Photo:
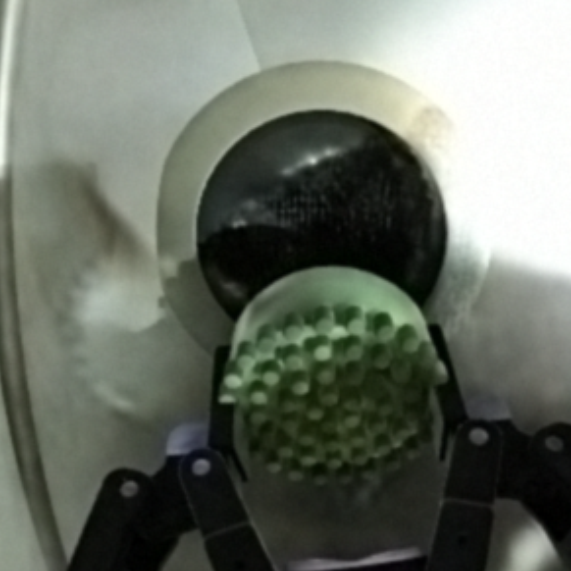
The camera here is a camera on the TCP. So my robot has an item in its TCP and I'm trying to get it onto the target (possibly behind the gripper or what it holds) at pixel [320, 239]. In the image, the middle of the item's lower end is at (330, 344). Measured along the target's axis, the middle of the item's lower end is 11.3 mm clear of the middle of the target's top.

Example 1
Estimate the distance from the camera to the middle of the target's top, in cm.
17.4 cm
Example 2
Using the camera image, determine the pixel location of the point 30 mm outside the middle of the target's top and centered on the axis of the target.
(319, 261)
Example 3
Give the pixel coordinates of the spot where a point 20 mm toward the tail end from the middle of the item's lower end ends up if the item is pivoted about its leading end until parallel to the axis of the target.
(330, 371)
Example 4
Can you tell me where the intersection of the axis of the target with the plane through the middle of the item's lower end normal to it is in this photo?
(320, 246)
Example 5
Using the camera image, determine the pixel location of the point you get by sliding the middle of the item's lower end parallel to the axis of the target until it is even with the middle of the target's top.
(330, 331)
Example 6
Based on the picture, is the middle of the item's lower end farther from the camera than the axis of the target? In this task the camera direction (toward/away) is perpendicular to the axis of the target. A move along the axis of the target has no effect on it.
yes
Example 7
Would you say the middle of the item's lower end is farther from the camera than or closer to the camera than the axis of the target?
farther
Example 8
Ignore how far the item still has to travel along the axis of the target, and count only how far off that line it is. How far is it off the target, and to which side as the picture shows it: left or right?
4 mm to the right
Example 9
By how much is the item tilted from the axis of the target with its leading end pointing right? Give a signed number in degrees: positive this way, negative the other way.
-2
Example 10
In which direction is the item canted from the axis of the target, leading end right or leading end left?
left
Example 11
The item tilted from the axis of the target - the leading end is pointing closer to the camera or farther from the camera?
closer
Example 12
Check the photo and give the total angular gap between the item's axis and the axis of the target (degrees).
14
